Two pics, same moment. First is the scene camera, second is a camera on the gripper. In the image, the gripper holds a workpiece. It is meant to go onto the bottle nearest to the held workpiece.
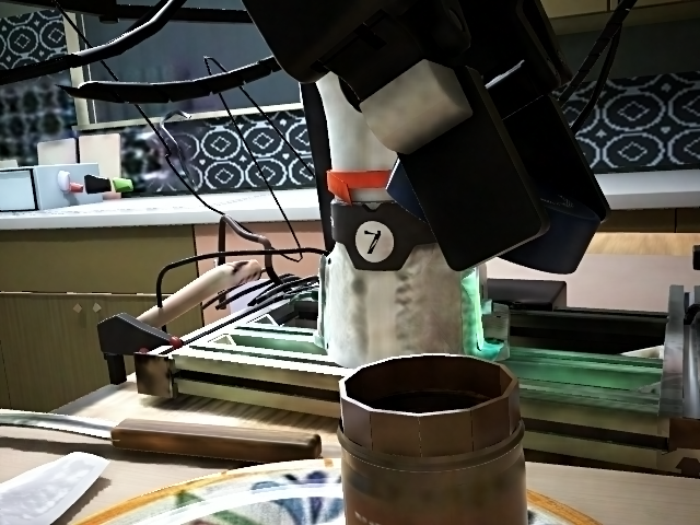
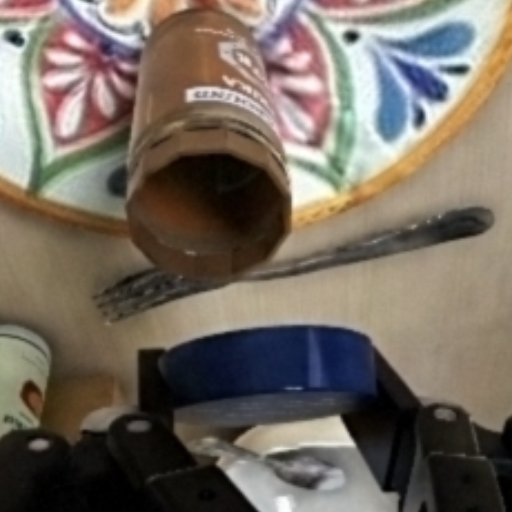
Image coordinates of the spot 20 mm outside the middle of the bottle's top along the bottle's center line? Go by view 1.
(422,301)

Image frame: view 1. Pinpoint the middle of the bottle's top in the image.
(426,379)

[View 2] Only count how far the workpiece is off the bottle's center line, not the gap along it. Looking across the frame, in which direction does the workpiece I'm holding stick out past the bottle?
To the right.

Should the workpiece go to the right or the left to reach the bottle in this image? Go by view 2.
The left

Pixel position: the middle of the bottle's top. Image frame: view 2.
(209,220)

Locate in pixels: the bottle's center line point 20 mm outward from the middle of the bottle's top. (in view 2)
(211,271)

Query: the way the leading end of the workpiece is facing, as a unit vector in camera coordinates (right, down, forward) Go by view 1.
[-0.36, 0.88, 0.32]

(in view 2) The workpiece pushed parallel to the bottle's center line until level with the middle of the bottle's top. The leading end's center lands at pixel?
(255,251)

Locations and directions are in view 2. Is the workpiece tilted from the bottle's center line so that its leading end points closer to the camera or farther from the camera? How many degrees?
closer, 27 deg

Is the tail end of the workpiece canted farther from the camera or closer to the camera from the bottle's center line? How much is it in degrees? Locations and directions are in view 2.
farther, 27 deg

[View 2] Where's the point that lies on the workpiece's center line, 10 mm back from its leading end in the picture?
(268,396)

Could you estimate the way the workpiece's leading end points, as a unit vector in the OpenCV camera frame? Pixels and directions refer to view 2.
[-0.03, -0.96, 0.27]

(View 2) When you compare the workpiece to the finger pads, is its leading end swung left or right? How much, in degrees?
left, 1 deg

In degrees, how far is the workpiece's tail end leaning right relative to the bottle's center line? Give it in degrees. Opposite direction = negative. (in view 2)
1

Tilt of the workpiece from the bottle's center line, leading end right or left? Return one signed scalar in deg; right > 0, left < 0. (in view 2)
-1

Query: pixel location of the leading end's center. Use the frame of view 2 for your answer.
(265,355)

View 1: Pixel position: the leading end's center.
(479,224)

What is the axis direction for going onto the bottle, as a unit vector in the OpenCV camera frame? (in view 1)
[0.07, 0.98, 0.16]

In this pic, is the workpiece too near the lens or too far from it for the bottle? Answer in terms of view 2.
Too far

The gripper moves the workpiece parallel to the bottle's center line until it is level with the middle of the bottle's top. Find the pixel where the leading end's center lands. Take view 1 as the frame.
(484,368)

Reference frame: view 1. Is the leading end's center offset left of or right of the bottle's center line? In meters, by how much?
right, 0.015 m

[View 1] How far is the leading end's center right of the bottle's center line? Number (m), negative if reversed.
0.015
